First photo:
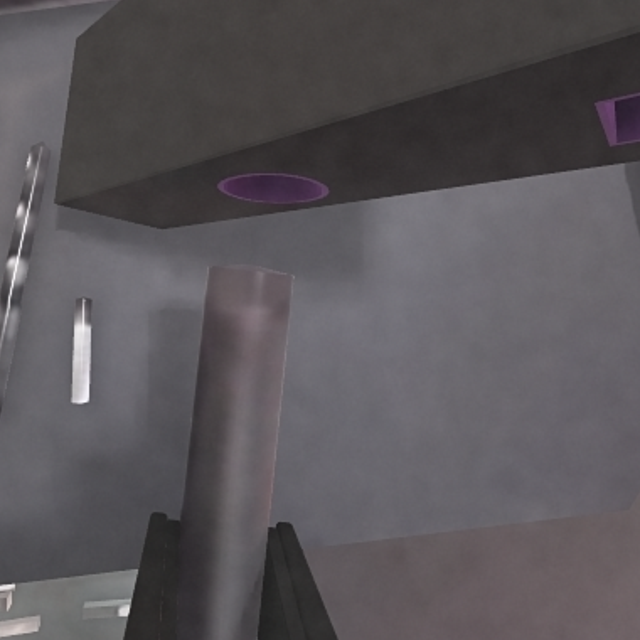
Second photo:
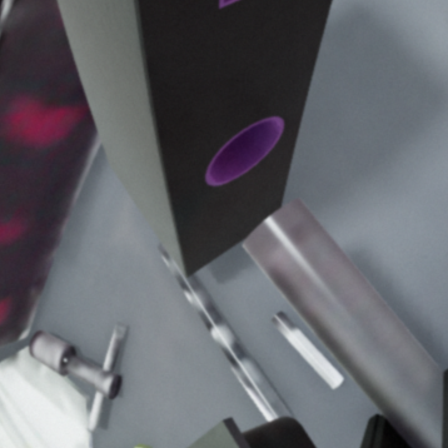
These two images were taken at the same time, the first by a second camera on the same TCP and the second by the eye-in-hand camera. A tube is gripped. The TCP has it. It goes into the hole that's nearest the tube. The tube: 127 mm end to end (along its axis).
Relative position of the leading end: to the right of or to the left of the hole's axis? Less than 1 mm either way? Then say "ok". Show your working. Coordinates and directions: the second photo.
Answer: Leading end at (268, 218), hole at (245, 152)
Gap along the axis ≈ 20.7 mm
Pushed straight in, it lands at (225, 163)
Its miss has a component of 22.3 px to the left
Scale that way ≈ 3.52 px/mm
Offset = 22.3 / 3.52 = 6.3 mm
Answer: left

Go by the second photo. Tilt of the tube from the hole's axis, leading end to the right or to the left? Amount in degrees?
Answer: 1° left

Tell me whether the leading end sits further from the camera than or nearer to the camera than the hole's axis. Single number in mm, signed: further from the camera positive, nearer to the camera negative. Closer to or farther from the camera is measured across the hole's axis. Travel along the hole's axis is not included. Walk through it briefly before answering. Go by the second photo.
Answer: The second photo: leading end at (268, 218), hole at (245, 152)
The first photo: leading end at (251, 265), hole at (272, 190)
Let g be the gap along the axis, d the offset away from the second photo's camera, and s the offset to the right in the second photo
s ≈ -6.3 mm
In the second photo it looks 18.1 mm out along the axis: 0.92 g + 0.39 d + 0.01 s = 18.1
In the first photo it looks -4.1 mm across the axis (right is positive): -0.54 d + 0.84 s = -4.1
Solving: g = 20.7 mm, d = -2.2 mm
Answer: -2.2

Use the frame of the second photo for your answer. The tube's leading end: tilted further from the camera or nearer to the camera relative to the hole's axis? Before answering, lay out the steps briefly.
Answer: If it were straight, the tube would be seen about 74° from end-on
It's seen about 80° from end-on
Its rear end leans 80 - 74 = 6° further from the camera, so its leading end points nearer to the camera
Answer: nearer
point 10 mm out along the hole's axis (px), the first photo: (270, 227)
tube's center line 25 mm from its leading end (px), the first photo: (240, 368)
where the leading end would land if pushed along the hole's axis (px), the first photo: (256, 183)

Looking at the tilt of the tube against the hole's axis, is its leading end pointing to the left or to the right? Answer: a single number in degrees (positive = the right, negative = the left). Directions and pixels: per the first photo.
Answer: 3

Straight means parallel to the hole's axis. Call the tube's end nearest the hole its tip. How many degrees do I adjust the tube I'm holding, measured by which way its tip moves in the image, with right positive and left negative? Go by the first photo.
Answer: -3°
